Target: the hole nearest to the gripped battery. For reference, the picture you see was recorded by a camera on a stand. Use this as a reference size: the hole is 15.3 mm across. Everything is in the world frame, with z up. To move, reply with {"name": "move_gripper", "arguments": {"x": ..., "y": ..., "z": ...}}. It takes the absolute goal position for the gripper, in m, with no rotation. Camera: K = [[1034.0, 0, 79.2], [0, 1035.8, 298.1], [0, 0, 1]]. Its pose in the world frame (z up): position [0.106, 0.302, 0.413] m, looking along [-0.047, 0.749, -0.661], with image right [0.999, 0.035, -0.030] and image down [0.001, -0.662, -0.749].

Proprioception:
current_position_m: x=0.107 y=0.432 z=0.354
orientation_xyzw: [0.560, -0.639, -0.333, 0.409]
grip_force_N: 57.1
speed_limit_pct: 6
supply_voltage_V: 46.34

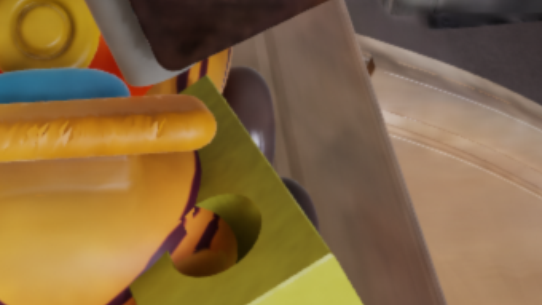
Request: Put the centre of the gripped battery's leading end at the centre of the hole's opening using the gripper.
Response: {"name": "move_gripper", "arguments": {"x": 0.113, "y": 0.427, "z": 0.329}}
